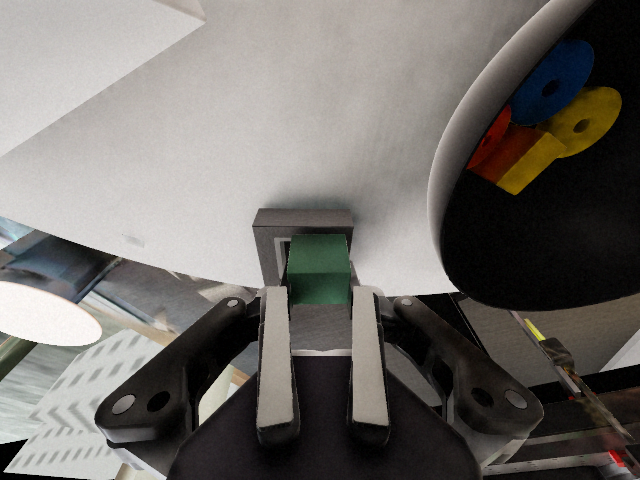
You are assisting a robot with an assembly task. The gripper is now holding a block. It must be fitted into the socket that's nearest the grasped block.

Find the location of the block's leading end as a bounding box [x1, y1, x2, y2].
[291, 233, 345, 265]
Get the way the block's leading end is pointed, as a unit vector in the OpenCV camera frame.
[-0.02, -0.64, 0.77]
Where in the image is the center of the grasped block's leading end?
[318, 250]
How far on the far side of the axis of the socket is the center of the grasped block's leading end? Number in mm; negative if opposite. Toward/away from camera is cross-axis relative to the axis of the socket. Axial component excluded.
-10.6
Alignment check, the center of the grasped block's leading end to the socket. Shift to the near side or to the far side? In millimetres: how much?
Far side, 10.6 mm
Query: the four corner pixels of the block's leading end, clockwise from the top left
[291, 234], [345, 233], [342, 264], [294, 265]
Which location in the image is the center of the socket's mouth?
[309, 259]
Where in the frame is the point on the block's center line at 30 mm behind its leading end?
[319, 282]
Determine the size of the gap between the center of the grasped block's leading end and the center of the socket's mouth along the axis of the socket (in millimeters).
0.9 mm
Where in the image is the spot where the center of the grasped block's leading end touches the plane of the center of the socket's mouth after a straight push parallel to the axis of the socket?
[318, 249]
